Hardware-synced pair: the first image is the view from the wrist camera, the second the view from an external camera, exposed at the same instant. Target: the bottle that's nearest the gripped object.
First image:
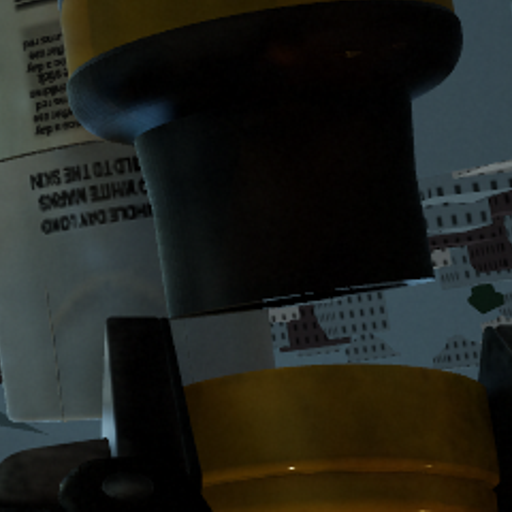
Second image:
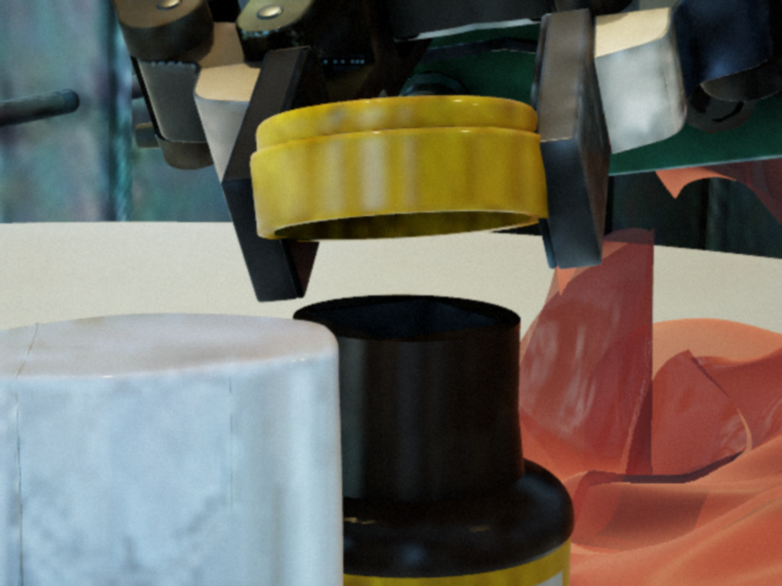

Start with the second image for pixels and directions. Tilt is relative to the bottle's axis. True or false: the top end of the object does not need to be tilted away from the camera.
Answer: True

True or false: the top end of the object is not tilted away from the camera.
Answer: False

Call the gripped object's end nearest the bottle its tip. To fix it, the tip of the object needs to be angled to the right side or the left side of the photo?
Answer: It needs to be angled to the left side.

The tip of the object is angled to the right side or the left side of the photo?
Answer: It is angled to the right side.

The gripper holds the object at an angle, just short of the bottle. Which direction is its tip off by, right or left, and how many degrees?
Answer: Right, 3.6 degrees
